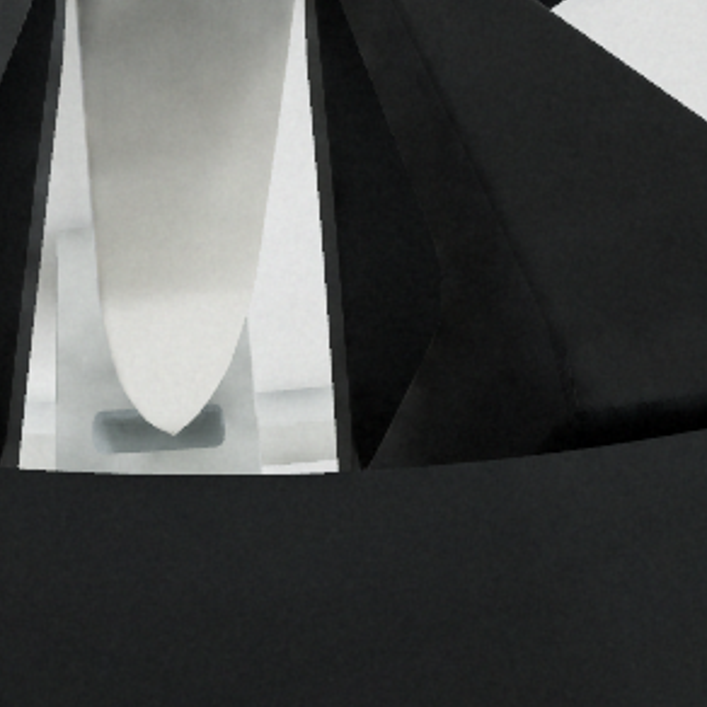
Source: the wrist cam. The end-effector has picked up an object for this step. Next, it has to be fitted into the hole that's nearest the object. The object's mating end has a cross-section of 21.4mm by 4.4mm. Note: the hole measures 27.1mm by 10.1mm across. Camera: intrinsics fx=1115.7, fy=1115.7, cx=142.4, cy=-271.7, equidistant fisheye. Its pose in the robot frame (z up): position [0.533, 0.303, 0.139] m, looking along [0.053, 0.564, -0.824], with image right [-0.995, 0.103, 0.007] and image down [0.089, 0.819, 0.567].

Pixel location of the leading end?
[171, 427]

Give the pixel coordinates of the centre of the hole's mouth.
[158, 429]

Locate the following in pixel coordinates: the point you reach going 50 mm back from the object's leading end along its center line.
[176, 326]

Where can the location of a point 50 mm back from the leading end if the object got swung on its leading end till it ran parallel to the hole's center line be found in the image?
[147, 332]

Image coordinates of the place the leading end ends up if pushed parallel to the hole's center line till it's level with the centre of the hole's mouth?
[171, 427]

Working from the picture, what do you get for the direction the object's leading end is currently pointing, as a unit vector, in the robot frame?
[0.10, 0.99, 0.02]

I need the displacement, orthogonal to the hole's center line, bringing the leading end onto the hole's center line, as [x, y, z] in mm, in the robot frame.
[2.7, 0.0, 0.2]

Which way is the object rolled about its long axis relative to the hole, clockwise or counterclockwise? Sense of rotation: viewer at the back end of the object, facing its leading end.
Counterclockwise

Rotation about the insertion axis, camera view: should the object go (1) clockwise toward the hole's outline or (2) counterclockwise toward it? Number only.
1

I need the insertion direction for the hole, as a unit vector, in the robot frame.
[0.00, 1.00, 0.00]

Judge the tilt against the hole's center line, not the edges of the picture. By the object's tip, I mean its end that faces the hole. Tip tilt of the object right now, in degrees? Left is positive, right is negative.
+5.7°

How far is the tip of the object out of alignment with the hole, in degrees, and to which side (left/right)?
5.7 degrees, left

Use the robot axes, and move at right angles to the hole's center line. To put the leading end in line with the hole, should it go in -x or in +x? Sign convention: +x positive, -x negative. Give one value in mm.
3

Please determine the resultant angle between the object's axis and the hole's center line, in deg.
5.7°
